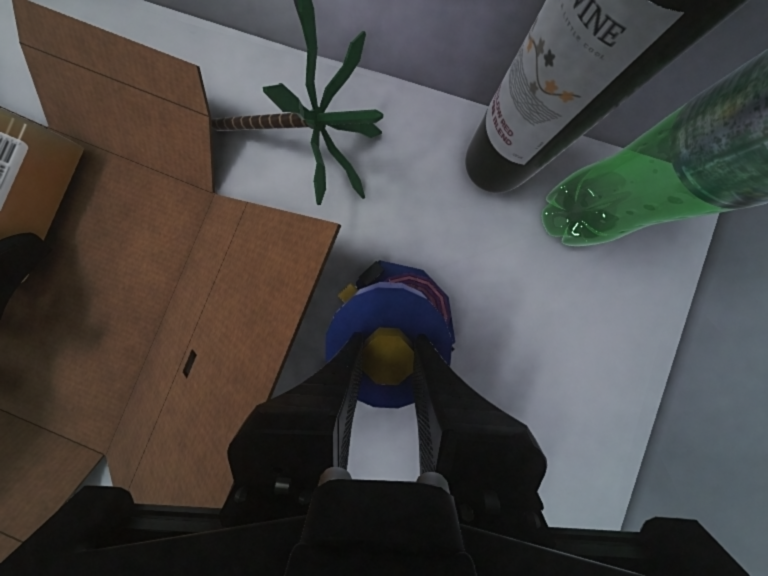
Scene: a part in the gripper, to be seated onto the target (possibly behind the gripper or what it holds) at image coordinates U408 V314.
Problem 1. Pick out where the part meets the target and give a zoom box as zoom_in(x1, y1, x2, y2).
zoom_in(230, 240, 440, 450)
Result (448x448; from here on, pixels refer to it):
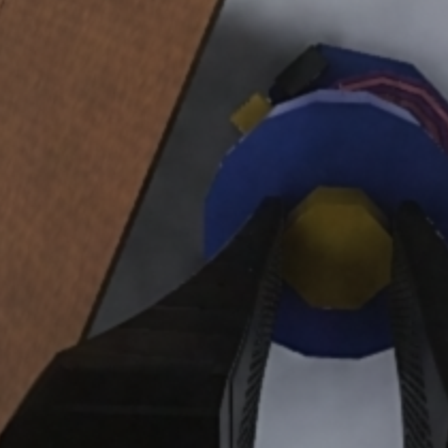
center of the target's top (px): (379, 159)
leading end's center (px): (338, 201)
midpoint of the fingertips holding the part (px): (337, 230)
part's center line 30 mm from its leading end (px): (337, 241)
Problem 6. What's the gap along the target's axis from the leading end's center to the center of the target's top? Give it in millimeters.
Hard to tell from nearly end-on: about 5 to 23 mm. A look from the side would settle it.
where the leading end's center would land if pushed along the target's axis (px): (338, 193)
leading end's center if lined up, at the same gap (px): (384, 164)
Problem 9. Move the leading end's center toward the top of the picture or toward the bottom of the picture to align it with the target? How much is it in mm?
up, 12 mm
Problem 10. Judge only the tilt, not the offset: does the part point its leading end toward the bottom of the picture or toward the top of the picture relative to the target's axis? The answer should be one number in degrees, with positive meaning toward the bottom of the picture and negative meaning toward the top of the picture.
-9
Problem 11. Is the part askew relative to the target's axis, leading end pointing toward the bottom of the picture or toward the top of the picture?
up
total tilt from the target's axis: 9°
